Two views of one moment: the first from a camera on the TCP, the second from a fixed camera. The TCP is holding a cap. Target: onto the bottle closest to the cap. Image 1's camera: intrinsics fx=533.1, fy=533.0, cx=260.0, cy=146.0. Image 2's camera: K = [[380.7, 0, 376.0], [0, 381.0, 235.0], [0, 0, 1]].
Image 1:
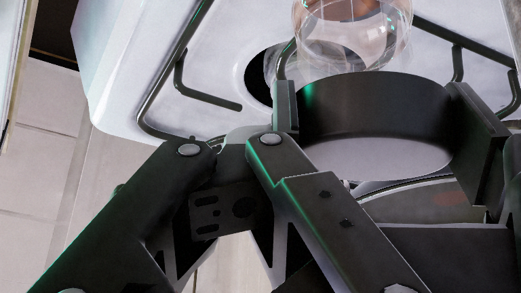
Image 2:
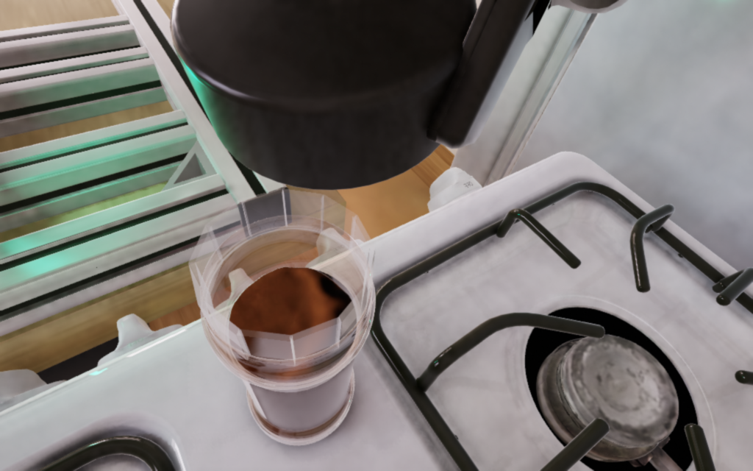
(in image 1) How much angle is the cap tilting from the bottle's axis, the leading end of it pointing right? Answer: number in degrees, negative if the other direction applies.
4

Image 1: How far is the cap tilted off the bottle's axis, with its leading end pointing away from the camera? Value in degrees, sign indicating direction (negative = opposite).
-11

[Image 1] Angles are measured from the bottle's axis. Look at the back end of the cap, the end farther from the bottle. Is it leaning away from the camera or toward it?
Away

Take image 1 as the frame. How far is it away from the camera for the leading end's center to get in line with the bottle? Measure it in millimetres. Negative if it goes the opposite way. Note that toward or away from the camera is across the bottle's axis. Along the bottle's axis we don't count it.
20.3

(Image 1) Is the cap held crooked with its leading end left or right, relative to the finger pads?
right

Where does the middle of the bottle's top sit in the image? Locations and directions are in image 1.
(354, 62)

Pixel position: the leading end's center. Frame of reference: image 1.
(368, 105)

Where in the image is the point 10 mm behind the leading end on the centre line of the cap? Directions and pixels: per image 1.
(368, 134)

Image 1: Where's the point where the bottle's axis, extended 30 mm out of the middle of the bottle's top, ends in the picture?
(359, 128)

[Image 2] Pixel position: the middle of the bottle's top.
(286, 254)

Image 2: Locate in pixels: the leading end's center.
(335, 90)

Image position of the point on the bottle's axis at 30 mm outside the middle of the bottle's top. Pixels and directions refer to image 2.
(275, 160)

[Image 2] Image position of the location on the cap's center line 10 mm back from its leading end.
(330, 45)

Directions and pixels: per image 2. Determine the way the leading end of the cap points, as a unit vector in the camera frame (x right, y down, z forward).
[0.00, 0.47, 0.88]

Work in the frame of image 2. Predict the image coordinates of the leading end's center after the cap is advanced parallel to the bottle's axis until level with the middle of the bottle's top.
(331, 201)

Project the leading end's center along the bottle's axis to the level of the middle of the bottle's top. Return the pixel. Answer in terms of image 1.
(361, 24)
